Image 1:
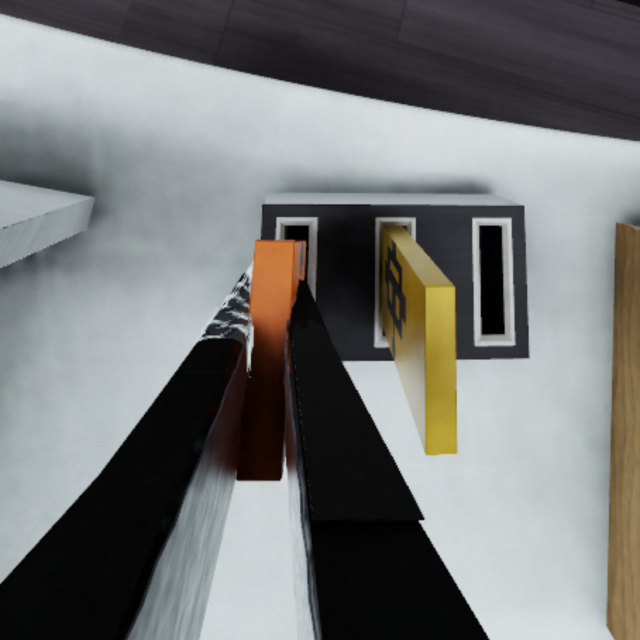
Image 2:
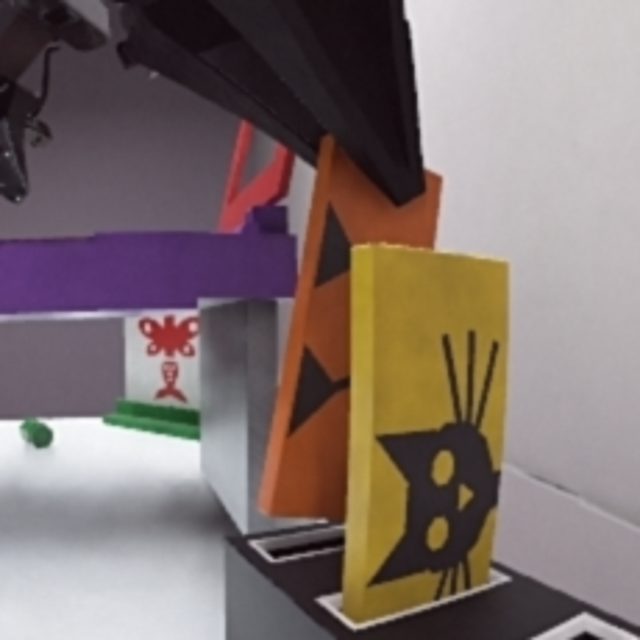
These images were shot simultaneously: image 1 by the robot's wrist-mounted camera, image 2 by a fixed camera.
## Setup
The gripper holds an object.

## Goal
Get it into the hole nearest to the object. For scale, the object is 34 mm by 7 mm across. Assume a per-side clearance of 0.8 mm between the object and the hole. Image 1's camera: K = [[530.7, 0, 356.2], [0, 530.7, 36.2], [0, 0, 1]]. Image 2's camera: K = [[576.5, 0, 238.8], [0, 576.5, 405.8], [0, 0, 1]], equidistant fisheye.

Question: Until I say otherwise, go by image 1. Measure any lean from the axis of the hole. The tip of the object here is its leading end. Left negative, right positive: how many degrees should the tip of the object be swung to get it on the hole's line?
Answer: -2°

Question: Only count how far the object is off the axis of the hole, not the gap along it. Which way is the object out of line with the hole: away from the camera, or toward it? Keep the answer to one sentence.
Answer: It is out of line away from the camera.

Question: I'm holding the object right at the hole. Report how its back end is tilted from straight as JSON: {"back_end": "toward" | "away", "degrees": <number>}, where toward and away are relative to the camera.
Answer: {"back_end": "toward", "degrees": 11}

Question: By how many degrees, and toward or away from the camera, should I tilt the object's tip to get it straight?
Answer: 11 degrees, toward the camera.

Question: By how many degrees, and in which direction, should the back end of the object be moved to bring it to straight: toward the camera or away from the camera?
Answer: 11°, away from the camera
